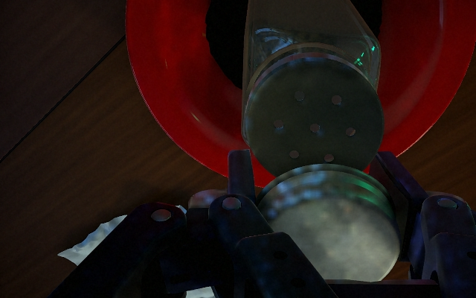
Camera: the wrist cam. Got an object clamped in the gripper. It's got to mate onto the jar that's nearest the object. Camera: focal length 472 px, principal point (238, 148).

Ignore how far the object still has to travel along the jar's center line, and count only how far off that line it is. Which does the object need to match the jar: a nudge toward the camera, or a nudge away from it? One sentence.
It needs a nudge toward the camera.
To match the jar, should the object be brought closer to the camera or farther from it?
Closer
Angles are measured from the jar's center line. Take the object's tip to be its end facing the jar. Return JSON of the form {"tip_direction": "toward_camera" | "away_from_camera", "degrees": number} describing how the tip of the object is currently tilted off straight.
{"tip_direction": "toward_camera", "degrees": 9}
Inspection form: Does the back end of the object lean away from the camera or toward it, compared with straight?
The back end leans 9° away from the camera.
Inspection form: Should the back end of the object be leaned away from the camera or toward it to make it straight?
The back end should be leaned 9° toward the camera.
